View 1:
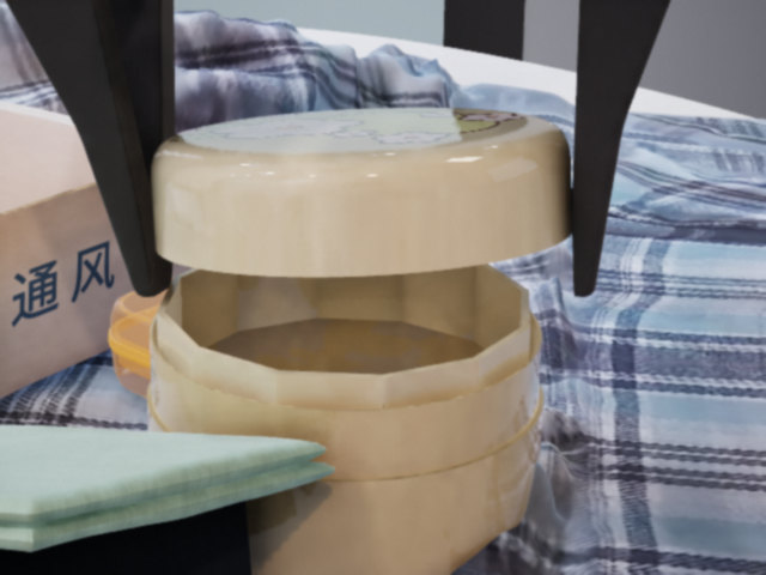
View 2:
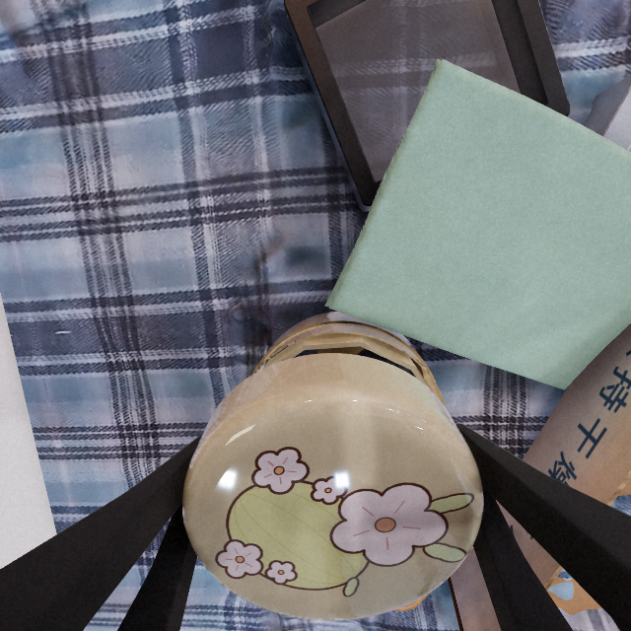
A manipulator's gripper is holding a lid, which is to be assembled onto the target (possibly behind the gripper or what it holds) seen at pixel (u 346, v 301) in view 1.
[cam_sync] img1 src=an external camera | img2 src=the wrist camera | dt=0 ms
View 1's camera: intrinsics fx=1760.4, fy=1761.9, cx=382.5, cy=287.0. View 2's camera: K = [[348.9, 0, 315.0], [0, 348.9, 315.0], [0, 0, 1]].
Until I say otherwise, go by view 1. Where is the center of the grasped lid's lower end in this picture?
(363, 234)
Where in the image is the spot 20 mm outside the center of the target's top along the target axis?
(347, 196)
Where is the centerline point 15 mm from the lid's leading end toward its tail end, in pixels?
(360, 152)
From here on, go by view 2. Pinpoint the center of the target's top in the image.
(340, 443)
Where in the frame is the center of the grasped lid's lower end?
(330, 469)
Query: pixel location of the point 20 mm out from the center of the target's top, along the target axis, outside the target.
(339, 483)
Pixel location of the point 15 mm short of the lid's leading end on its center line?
(332, 515)
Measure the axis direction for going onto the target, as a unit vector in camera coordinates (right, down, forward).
[0.09, -0.19, 0.98]
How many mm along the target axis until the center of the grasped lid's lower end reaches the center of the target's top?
12.7 mm
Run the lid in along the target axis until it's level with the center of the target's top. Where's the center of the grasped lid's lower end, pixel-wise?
(331, 445)
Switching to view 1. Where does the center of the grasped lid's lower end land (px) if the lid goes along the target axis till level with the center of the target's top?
(363, 300)
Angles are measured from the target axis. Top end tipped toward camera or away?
away
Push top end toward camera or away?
toward
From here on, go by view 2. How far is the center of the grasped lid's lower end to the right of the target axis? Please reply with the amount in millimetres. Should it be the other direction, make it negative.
-2.8
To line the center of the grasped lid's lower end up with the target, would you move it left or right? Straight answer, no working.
Right
